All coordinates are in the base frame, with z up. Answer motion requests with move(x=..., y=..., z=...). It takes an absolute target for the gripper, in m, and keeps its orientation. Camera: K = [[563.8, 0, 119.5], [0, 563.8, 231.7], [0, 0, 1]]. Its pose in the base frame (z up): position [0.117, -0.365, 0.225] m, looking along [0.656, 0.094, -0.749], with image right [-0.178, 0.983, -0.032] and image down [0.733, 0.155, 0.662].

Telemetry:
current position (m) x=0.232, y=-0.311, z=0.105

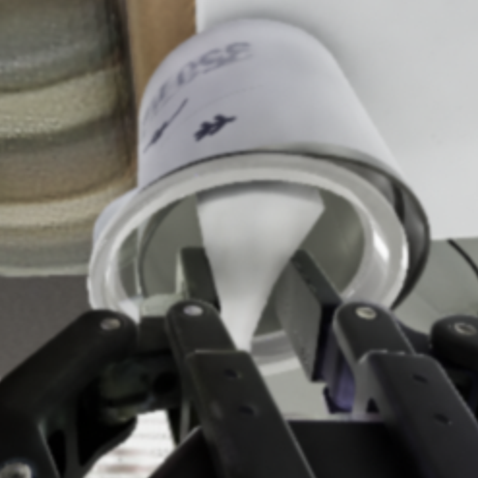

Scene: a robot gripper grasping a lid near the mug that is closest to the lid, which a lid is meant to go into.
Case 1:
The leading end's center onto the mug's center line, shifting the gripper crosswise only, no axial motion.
move(x=0.235, y=-0.297, z=0.105)
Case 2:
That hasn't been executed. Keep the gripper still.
move(x=0.232, y=-0.311, z=0.105)
